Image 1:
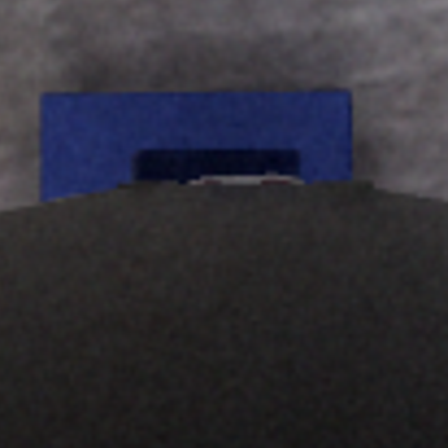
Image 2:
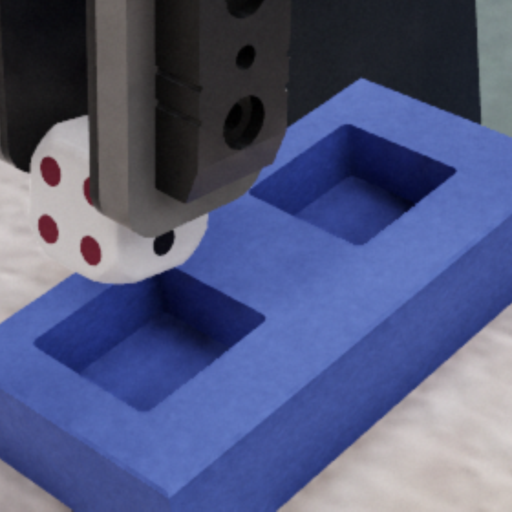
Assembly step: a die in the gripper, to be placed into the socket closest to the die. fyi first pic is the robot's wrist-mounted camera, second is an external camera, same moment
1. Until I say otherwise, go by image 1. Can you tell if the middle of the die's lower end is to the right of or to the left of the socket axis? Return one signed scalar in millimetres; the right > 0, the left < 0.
3
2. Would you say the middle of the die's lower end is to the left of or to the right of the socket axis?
right
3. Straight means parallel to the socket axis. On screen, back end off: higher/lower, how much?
Lower, 16°
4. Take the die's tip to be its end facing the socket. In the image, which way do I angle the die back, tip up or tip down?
Tip down
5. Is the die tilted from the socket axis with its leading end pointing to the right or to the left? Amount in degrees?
left, 1 deg
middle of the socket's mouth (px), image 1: [217, 235]
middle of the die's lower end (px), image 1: [244, 238]
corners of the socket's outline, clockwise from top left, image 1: [131, 149], [301, 147], [304, 322], [132, 324]
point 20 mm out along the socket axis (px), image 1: [214, 246]
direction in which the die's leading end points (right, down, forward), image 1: [0.00, -0.16, 0.99]
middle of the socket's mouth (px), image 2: [149, 330]
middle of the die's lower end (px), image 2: [116, 252]
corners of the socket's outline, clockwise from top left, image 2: [29, 343], [154, 256], [269, 317], [144, 415]
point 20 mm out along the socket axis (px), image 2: [125, 204]
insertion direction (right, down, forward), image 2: [0.08, 0.85, 0.53]
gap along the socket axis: 11 mm
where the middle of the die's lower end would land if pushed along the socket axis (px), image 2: [130, 321]
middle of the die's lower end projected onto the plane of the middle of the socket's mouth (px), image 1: [244, 233]
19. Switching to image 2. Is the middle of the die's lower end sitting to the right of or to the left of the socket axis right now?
left
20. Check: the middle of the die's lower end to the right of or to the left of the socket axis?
left
